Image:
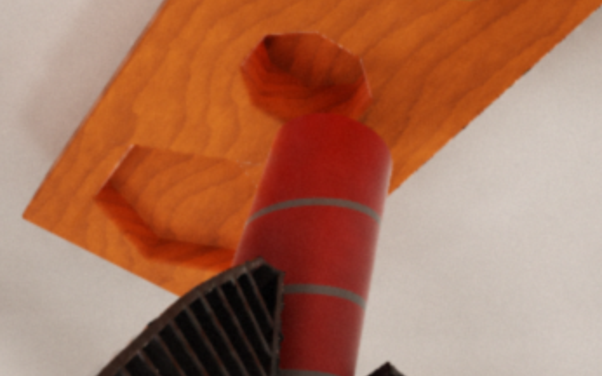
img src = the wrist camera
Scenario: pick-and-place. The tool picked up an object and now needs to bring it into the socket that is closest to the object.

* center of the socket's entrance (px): [304, 84]
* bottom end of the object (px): [332, 153]
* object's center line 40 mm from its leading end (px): [285, 339]
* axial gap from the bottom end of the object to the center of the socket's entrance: 14.1 mm
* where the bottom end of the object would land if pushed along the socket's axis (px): [345, 104]
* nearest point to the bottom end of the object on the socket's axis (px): [289, 132]
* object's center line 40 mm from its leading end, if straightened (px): [284, 337]
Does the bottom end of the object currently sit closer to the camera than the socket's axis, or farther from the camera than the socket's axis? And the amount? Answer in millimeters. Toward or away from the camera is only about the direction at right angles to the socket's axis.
farther, 2.3 mm
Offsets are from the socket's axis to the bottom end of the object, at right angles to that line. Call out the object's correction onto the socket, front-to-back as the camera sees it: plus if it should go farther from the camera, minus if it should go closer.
-2.3 mm
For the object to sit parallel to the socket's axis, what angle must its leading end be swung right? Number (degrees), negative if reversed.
0
